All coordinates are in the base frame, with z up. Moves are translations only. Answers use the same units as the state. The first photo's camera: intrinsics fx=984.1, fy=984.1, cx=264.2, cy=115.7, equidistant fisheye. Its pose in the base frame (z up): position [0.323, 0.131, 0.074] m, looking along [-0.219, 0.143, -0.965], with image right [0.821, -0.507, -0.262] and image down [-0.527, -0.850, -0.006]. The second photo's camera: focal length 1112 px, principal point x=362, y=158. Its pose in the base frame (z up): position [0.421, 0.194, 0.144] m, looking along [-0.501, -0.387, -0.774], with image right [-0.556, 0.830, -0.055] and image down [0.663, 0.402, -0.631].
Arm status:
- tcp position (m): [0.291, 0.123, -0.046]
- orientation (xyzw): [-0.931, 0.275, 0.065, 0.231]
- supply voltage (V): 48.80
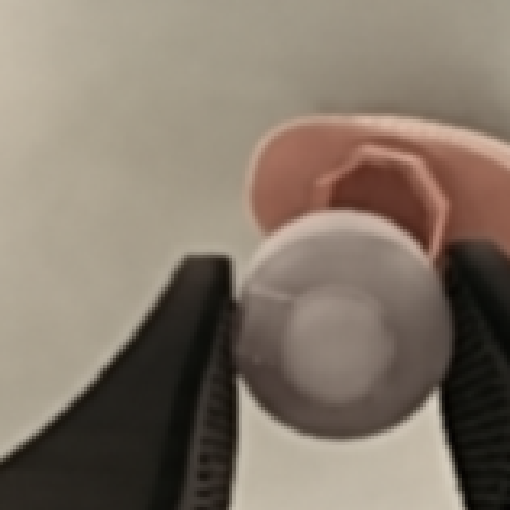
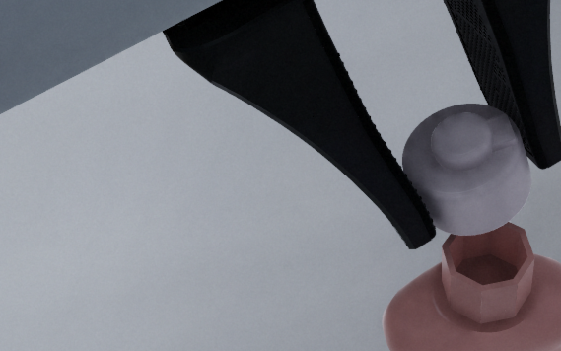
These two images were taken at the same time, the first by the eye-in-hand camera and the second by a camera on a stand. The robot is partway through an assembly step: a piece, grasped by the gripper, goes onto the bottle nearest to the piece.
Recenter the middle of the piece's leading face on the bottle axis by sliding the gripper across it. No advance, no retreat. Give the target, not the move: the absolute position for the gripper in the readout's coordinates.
[0.298, 0.130, -0.046]

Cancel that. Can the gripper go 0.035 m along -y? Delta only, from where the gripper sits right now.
[0.000, -0.035, 0.000]
